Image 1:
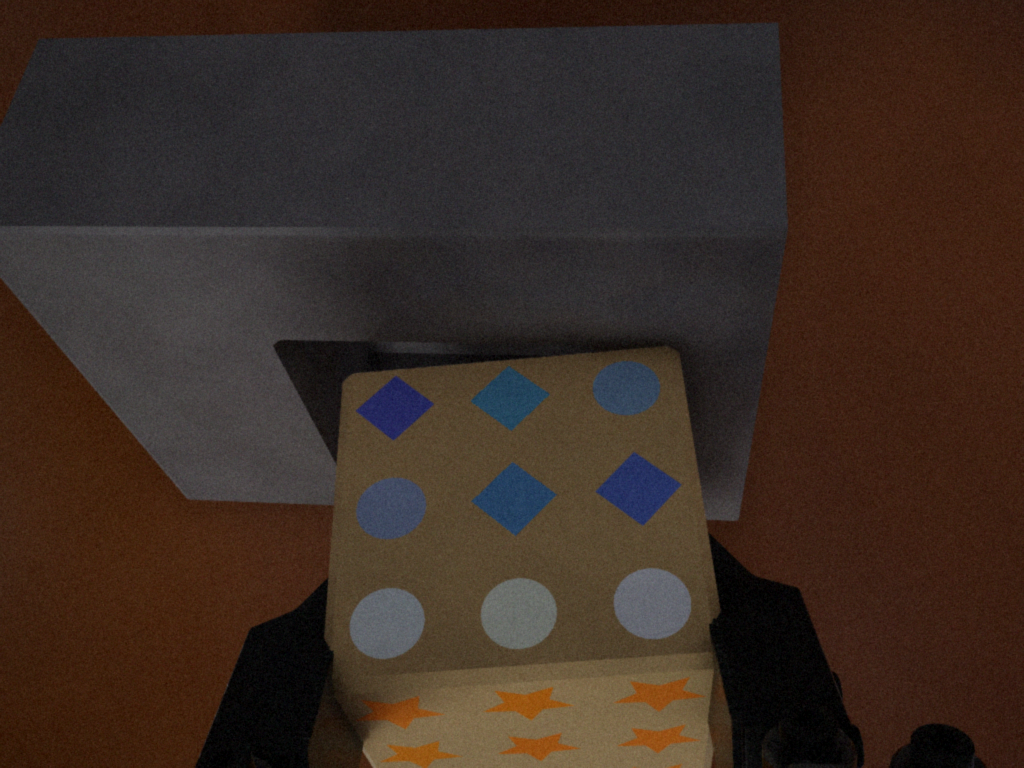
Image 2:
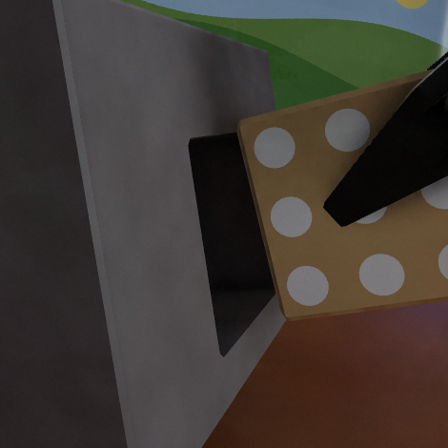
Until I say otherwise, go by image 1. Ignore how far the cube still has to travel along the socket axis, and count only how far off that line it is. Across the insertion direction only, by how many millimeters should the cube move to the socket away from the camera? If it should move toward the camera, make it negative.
+5 mm

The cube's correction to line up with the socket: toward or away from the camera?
Away

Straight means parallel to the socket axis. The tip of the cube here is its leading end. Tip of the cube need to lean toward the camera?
Yes

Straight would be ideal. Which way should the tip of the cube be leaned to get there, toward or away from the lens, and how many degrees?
Toward the lens, 7°

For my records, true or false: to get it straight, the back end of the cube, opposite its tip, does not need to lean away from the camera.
False

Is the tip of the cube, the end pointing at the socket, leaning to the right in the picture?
No

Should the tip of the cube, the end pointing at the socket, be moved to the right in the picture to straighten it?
Yes

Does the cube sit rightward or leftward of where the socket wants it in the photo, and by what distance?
Rightward, 13 mm

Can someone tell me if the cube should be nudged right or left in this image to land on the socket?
It should be nudged left.

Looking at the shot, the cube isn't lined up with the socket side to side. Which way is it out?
Right
